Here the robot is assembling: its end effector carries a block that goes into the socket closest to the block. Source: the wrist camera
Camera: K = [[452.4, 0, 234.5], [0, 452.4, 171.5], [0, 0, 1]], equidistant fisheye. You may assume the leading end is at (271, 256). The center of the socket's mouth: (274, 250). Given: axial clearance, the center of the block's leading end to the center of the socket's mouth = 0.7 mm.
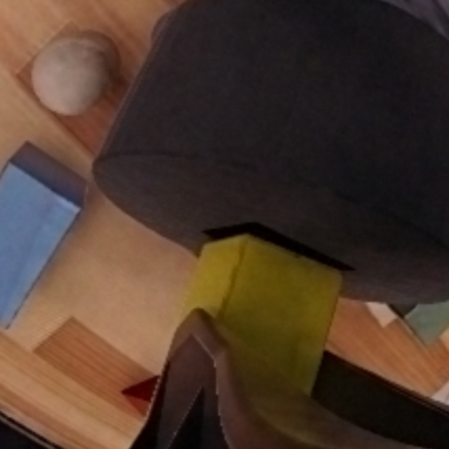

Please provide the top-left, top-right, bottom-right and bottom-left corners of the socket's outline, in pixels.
(199, 231), (255, 221), (358, 270), (288, 270)

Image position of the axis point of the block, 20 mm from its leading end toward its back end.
(249, 329)

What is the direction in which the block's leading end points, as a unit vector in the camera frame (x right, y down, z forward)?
[0.30, -0.89, 0.35]

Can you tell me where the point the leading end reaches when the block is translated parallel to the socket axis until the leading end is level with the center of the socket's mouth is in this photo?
(272, 254)

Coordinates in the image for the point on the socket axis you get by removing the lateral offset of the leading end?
(273, 253)

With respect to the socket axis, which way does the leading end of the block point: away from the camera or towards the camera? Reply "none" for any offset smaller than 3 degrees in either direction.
none

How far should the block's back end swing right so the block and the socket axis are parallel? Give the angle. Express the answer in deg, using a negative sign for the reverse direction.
-1

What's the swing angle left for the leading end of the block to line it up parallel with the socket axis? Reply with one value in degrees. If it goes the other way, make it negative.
-1

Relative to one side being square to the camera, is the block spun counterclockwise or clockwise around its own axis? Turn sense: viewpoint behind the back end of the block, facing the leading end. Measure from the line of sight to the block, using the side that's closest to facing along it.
clockwise

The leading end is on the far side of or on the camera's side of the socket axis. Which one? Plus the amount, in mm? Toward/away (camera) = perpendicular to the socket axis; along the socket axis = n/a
Hard to tell from this view: probably between 0.0 mm and 10.0 mm to the far side. I'd look again from closer, or from another side.

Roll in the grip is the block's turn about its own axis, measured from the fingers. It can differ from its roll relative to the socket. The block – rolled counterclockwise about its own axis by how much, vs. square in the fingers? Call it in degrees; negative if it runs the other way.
1

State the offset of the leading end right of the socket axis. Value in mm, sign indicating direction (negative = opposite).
-0.3

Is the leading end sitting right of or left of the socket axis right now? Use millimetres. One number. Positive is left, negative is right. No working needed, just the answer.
0.3

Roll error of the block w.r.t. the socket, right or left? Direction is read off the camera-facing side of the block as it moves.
left
